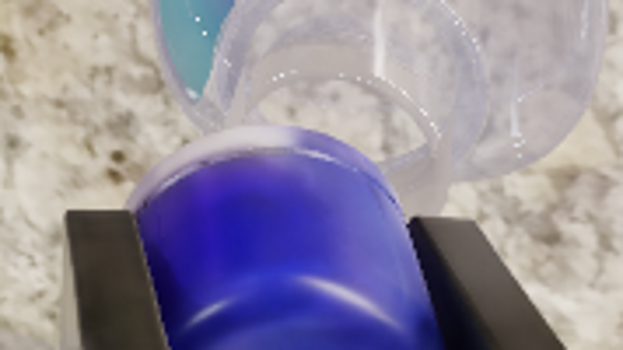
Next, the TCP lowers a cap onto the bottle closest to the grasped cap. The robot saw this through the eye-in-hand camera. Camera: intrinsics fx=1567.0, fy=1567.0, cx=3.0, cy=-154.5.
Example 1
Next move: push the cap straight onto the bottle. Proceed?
No. Swing the cap's rear end 17 deg to the left and 4 deg nearer to the camera, pivoting on its leading end. Move the cap 0.0061 m to the right and 0.0049 m nearer to the camera. Then guide it straight on.
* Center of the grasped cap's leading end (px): [258, 239]
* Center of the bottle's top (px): [332, 166]
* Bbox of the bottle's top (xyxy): [219, 65, 451, 264]
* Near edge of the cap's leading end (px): [285, 123]
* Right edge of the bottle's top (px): [449, 196]
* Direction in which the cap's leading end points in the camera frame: [0.00, -0.45, 0.89]
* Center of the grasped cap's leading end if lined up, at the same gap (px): [323, 216]
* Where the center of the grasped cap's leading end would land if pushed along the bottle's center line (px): [270, 189]
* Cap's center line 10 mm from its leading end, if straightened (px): [244, 295]
